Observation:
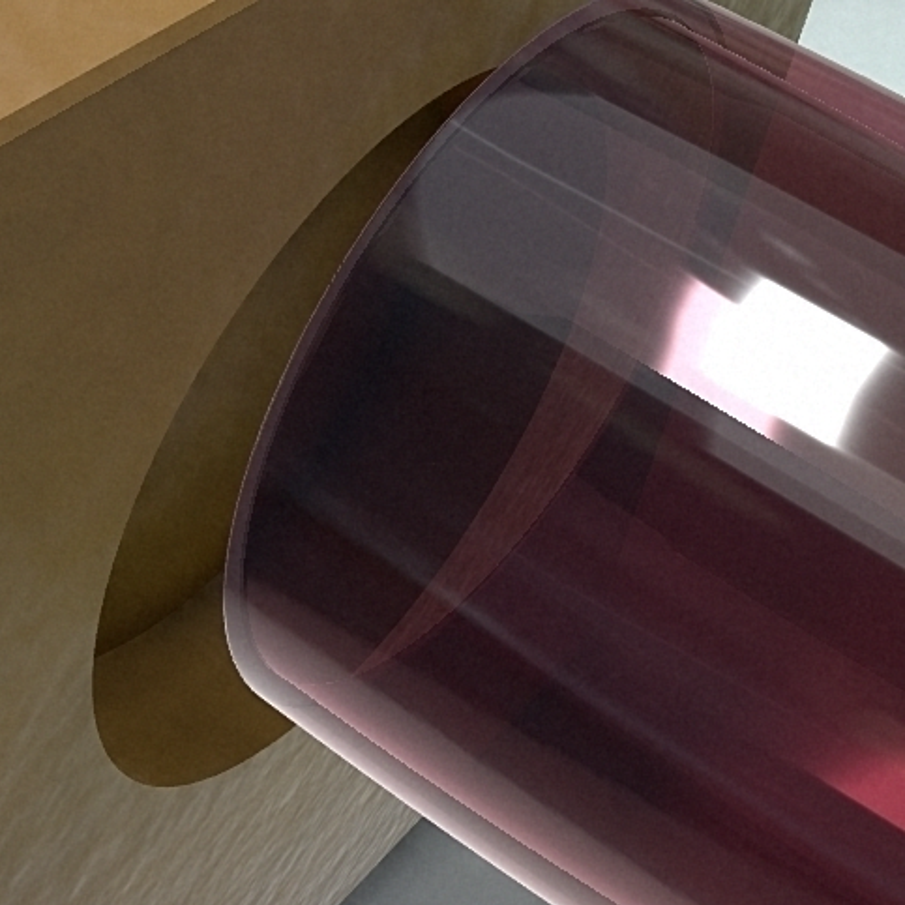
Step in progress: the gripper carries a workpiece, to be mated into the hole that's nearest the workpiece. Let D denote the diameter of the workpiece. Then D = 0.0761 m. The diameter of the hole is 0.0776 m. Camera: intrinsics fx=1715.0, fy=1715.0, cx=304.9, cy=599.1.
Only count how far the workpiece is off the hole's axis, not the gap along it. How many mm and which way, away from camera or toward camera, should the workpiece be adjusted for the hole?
3.8 mm toward the camera.

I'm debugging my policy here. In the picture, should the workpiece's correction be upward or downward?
Downward

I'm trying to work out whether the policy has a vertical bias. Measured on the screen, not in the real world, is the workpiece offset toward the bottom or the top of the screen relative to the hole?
Top

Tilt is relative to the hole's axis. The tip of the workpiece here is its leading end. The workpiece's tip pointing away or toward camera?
away
